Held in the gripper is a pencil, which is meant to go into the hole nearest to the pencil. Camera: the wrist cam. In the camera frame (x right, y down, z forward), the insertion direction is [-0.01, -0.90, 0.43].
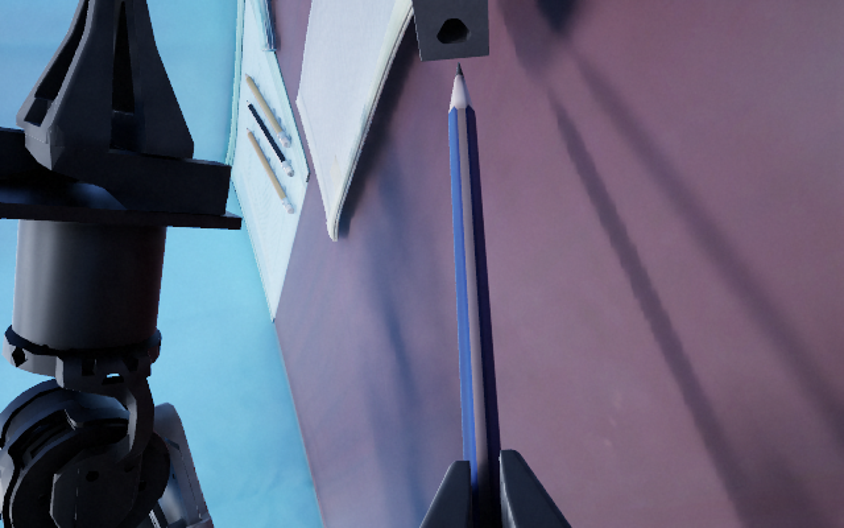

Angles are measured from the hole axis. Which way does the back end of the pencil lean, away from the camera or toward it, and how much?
Toward the camera, 5 degrees.
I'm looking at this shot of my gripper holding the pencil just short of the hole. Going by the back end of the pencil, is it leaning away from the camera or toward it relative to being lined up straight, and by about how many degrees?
Toward the camera, 5°
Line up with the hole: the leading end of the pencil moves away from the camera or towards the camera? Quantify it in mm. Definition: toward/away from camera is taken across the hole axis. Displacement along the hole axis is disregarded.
towards, 8.7 mm
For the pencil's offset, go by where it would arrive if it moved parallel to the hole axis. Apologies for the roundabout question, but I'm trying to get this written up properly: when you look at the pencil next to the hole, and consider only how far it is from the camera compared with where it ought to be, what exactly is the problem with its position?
It's too far from the camera
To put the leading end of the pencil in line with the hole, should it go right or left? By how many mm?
left, 1.0 mm
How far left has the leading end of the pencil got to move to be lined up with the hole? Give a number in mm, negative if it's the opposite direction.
1.0
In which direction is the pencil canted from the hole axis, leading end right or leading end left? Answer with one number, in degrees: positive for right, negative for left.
-1
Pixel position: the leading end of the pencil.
(458, 62)
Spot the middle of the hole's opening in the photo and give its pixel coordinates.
(453, 32)
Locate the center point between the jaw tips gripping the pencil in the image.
(485, 482)
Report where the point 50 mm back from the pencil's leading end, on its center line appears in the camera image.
(467, 211)
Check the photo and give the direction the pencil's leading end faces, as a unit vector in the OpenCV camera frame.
[-0.01, -0.86, 0.50]
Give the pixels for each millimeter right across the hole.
3.8
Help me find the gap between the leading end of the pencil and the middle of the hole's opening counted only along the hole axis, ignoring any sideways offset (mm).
2.3 mm
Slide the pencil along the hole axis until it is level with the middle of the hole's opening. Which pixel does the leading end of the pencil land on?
(458, 56)
